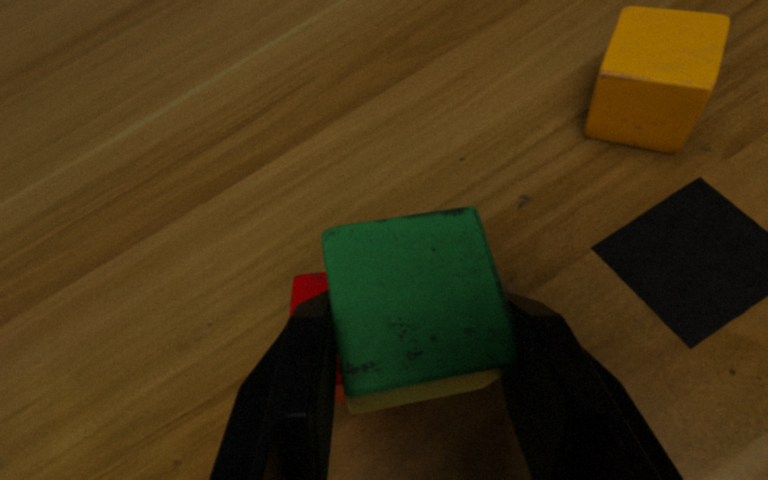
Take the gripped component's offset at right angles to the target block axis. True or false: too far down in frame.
True

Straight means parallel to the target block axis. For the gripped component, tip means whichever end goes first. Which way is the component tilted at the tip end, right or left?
Left

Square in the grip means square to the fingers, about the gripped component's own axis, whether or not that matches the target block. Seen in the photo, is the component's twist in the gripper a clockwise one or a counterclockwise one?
It's a counterclockwise twist.

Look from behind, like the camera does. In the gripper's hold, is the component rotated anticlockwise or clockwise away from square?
It's rotated anticlockwise by 10 degrees.

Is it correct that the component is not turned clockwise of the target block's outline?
Yes

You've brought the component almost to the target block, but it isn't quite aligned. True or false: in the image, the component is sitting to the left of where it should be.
False

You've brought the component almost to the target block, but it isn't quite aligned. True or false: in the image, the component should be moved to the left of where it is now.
True
